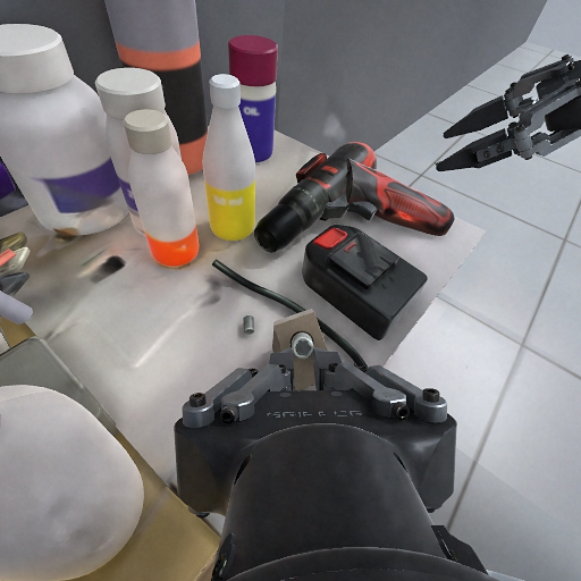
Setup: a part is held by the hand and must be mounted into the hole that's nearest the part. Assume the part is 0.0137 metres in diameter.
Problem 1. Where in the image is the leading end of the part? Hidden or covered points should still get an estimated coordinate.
(302, 342)

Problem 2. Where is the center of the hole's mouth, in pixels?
(301, 342)

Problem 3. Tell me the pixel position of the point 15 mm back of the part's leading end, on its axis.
(302, 347)

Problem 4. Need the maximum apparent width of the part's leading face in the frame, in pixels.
20 px

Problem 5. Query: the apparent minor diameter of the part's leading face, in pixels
20 px

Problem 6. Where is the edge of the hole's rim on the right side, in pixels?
(313, 342)

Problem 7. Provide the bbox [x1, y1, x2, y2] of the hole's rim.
[289, 330, 313, 354]

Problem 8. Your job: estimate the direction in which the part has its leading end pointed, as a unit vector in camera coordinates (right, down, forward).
[0.01, -0.06, 1.00]

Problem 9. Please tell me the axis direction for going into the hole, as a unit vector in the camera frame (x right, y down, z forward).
[-0.01, -0.03, 1.00]

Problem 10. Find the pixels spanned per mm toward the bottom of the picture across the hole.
1.4
